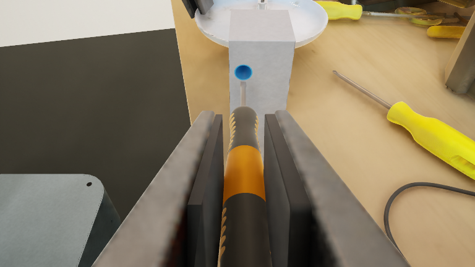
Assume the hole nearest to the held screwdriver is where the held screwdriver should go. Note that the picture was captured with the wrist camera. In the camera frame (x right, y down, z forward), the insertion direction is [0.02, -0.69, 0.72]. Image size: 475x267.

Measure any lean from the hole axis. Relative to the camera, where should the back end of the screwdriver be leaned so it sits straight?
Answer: Away from the camera
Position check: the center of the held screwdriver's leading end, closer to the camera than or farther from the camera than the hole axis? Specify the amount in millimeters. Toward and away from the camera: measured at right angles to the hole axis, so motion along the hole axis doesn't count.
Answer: 2.0 mm closer
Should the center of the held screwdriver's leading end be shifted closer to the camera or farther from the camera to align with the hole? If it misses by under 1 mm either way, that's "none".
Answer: Farther
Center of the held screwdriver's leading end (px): (243,82)
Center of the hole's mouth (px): (243,72)
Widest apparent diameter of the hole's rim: 16 px
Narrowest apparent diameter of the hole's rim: 14 px
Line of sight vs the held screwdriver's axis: 23°
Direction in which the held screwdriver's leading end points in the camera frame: [0.01, -0.53, 0.85]
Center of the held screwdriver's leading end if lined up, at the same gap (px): (243,85)
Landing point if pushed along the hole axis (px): (243,69)
